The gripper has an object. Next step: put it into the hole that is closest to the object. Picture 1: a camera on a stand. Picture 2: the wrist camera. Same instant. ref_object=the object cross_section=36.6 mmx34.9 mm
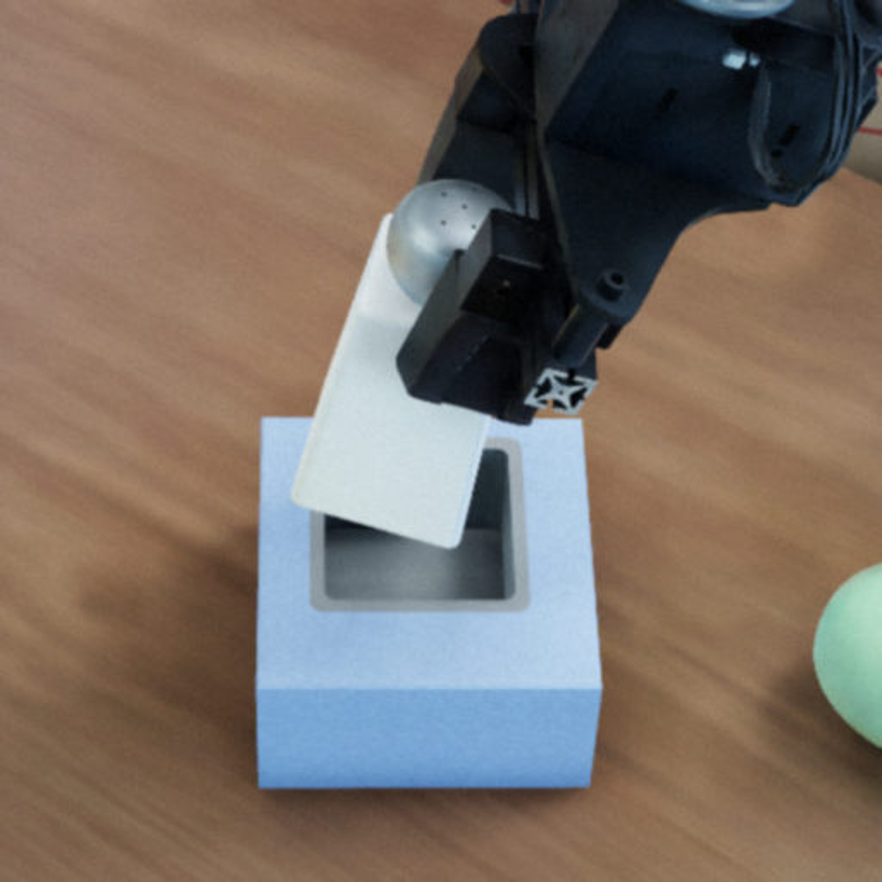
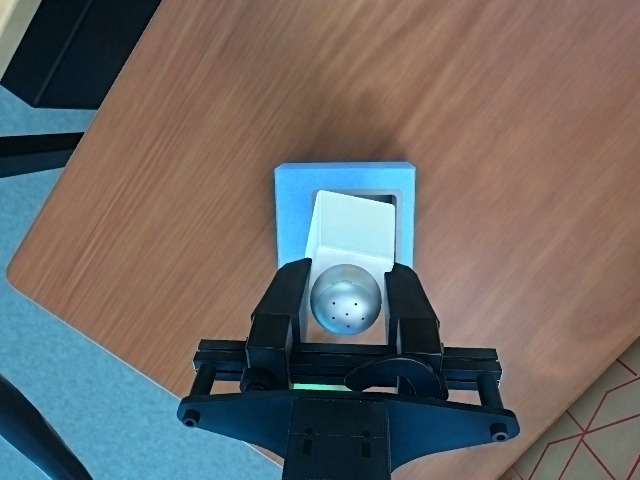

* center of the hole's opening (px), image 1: (418, 522)
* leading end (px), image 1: (390, 463)
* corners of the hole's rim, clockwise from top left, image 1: (324, 448), (507, 448), (515, 600), (324, 600)
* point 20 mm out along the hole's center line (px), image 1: (420, 460)
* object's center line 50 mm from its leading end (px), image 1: (440, 296)
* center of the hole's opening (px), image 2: (356, 231)
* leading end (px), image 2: (349, 230)
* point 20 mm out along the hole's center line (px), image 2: (357, 241)
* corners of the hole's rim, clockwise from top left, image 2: (317, 195), (396, 194), (395, 267), (318, 267)
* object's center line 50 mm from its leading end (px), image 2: (348, 280)
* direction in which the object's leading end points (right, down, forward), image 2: [0.06, -0.41, 0.91]
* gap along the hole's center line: 23.9 mm
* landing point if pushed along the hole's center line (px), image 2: (349, 220)
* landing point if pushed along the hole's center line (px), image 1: (387, 537)
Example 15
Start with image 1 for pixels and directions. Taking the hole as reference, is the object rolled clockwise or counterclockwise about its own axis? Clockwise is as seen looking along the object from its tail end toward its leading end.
clockwise
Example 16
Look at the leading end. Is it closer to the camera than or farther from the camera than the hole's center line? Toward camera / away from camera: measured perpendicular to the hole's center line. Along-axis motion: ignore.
closer
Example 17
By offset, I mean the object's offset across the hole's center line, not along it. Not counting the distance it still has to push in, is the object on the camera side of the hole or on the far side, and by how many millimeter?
On the camera side, 4.3 mm.
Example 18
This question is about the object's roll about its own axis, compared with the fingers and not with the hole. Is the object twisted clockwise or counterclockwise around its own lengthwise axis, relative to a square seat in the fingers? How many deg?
clockwise, 12.0 degrees
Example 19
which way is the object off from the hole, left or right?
left
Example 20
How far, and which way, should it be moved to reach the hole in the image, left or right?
6.2 mm right
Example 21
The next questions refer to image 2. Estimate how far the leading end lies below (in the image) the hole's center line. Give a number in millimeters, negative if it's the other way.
-6.4
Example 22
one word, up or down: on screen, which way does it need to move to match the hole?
down
